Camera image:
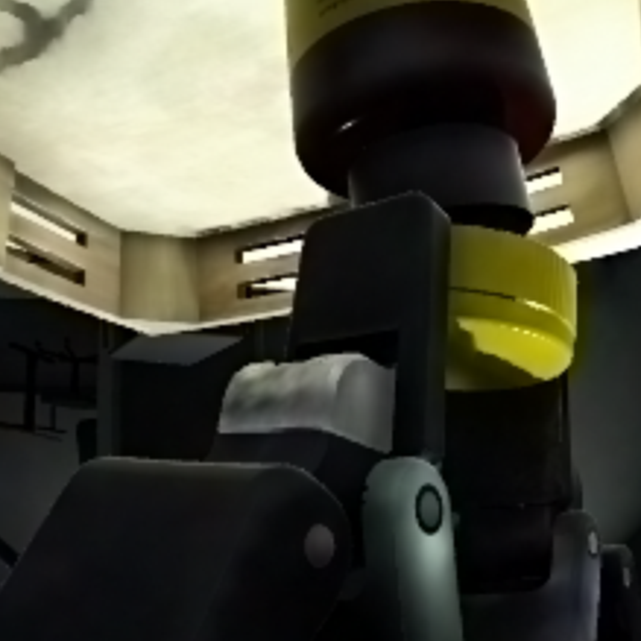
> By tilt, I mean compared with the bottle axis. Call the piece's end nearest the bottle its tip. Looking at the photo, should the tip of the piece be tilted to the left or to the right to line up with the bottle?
To the left.
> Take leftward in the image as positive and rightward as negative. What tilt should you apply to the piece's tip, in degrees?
14.4°
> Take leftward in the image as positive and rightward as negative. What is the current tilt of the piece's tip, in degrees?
-14.4°
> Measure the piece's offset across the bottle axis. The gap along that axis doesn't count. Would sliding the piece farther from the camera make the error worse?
No
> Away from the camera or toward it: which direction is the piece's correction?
Away from the camera.
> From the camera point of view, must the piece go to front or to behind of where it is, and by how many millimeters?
To behind, 5.3 mm
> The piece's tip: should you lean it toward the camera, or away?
toward
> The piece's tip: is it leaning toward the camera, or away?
away
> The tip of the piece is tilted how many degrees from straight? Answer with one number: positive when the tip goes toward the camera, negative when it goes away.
-8.6°
